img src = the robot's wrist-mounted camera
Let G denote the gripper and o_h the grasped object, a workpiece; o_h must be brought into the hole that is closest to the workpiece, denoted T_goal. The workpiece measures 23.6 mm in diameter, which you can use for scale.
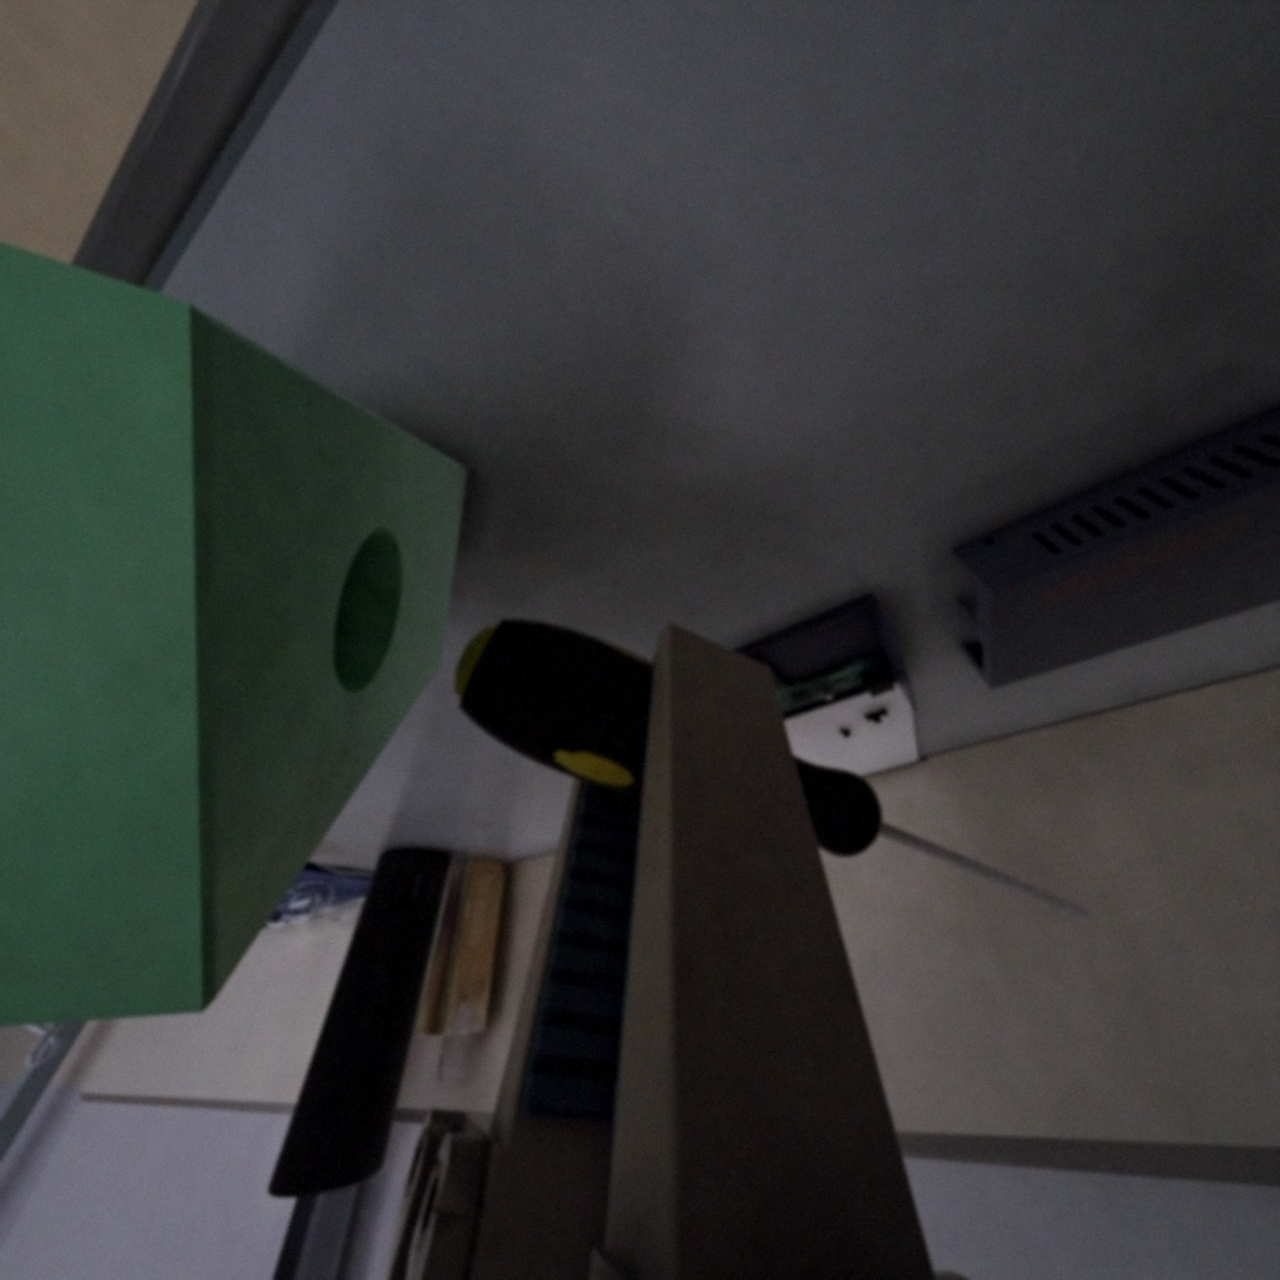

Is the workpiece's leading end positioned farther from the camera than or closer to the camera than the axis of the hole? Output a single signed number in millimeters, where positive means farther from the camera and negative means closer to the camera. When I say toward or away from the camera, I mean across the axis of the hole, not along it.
-4
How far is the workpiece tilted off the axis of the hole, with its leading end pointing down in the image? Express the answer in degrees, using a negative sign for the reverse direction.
-14.6
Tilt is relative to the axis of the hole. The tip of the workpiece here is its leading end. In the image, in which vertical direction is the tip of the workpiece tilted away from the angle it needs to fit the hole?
Up
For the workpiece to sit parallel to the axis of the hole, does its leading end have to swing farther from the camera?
No
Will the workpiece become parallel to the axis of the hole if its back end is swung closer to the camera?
No
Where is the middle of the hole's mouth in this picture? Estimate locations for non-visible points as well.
(373, 611)
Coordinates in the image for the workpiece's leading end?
(462, 654)
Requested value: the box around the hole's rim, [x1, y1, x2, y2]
[333, 527, 401, 693]
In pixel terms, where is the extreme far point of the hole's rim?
(397, 617)
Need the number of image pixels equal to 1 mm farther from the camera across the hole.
2.2
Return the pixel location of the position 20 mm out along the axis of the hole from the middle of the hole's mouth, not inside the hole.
(502, 633)
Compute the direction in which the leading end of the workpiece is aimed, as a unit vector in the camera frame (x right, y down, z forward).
[-0.88, -0.42, -0.22]
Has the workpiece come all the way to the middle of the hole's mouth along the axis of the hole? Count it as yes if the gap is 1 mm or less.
No
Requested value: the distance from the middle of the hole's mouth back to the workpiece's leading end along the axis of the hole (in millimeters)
15
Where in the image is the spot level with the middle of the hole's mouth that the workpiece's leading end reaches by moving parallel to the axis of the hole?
(358, 638)
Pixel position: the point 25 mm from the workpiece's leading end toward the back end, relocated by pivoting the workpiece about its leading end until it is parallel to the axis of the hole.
(610, 676)
